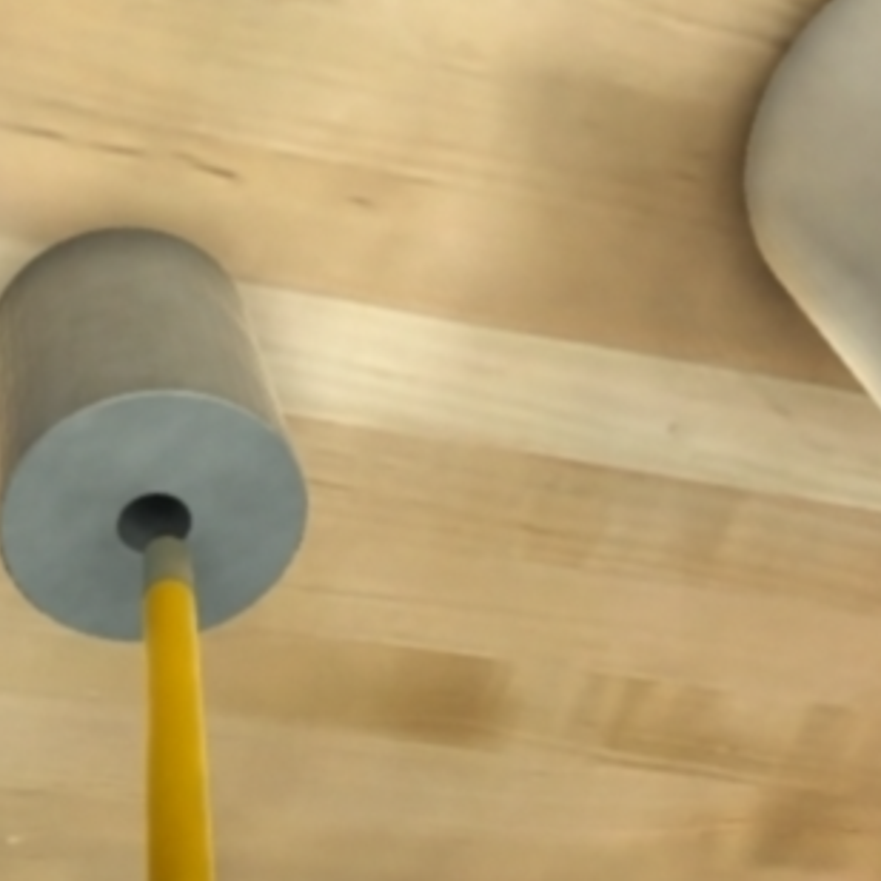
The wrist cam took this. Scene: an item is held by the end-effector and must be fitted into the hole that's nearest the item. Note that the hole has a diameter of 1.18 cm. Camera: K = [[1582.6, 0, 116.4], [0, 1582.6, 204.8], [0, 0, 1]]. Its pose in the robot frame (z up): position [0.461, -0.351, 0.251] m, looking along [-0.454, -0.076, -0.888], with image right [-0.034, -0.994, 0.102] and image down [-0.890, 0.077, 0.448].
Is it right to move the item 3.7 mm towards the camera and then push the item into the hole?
No. That move goes the wrong way. Tilt the item's rear end 4° right and 12° away from the camera, pivoting on its leading end. Move the item 3.7 mm away from the camera. Then slide it straight in.

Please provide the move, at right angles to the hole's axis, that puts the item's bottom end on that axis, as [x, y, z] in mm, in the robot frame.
[-3.8, 0.6, 0.0]

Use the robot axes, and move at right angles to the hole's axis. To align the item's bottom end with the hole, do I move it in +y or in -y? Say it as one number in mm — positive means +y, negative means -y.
0.6

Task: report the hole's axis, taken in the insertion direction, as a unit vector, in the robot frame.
[0.00, 0.00, -1.00]

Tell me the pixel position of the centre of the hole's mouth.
[154, 523]

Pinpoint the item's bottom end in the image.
[167, 551]

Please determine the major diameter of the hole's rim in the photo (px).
75 px

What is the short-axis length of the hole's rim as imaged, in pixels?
59 px

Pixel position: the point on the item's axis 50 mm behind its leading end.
[174, 753]

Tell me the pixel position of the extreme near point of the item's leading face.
[163, 533]

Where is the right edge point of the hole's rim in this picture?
[191, 516]

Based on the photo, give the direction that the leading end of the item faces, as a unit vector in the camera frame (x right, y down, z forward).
[0.01, -0.27, 0.96]

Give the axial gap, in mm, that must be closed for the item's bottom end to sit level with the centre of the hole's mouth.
11.5 mm

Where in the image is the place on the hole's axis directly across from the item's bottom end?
[163, 572]

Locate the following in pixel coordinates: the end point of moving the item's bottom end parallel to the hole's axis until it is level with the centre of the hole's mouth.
[157, 504]
